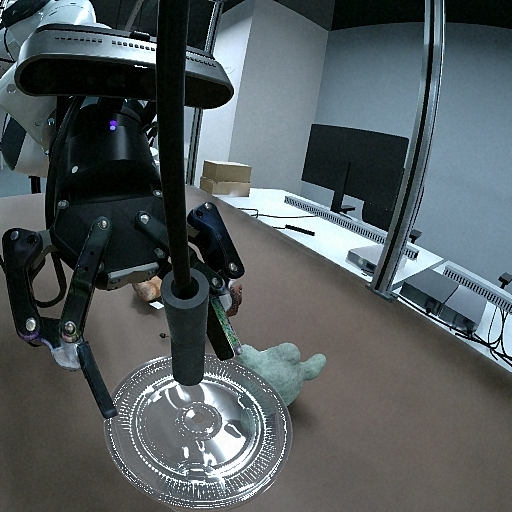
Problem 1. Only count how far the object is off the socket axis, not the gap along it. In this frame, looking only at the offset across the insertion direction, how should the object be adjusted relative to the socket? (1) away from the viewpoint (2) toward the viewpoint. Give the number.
1
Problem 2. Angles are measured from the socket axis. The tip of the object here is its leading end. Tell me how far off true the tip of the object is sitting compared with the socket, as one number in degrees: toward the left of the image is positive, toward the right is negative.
-2°
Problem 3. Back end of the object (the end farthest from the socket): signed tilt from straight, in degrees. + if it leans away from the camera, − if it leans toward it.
4°
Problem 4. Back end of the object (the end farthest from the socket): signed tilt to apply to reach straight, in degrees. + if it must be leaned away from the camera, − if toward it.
-4°
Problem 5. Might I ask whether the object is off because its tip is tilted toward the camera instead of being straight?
Yes
